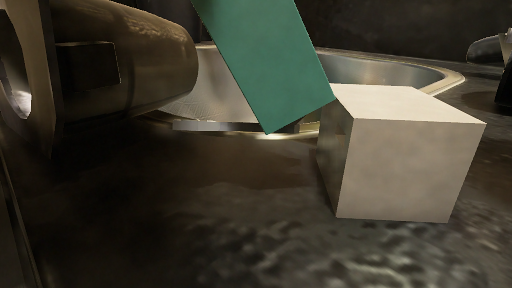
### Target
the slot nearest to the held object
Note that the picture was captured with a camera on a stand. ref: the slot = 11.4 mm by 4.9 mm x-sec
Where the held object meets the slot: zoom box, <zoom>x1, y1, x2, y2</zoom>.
<zoom>210, 40, 380, 210</zoom>
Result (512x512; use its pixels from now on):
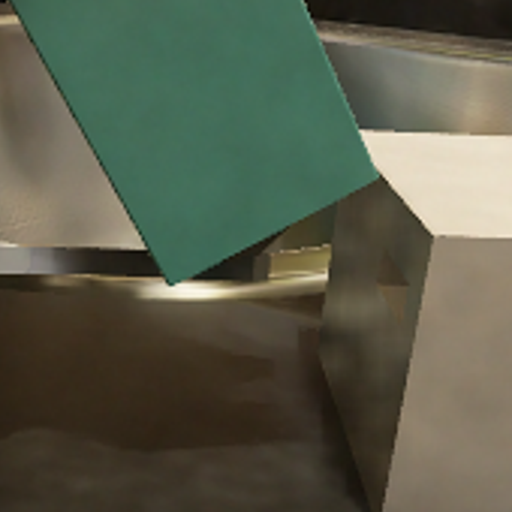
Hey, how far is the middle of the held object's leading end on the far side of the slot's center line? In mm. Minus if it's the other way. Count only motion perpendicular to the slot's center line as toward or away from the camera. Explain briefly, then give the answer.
Leading end at (268, 267), slot at (391, 283)
Gap along the axis ≈ 12.7 mm
Pushed straight in, it lands at (378, 272)
Its miss has a component of 13.6 px away from the camera
Scale that way ≈ 2.38 px/mm
Offset = 13.6 / 2.38 = 5.7 mm
So: 5.7
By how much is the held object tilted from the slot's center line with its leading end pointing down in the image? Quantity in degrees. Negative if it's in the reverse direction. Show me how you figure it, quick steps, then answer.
Leading end at (268, 267)
30 mm back along its center line: (10, 257)
If it were straight, that would be at (10, 256)
The difference has a component of 1.3 px down in the image
At about 8.59 px/mm, that's 1.3 / 8.59 = 0.2 mm
Its rear end leans asin(0.2 / 30) = 0° that way
So: 0
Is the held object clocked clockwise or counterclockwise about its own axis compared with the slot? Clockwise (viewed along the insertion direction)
Counterclockwise
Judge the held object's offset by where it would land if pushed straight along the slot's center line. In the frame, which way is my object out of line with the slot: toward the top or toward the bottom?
top
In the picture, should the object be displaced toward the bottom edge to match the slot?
Yes
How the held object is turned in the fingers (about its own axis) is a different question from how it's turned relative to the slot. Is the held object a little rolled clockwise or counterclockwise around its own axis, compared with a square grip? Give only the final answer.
Counterclockwise
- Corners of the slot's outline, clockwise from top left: (383, 244), (408, 282), (400, 326), (376, 284)
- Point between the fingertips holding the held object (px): (252, 205)
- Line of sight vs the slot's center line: 75°
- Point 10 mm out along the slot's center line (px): (299, 279)
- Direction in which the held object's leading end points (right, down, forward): [1.00, 0.04, -0.02]
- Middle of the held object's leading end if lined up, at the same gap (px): (274, 278)
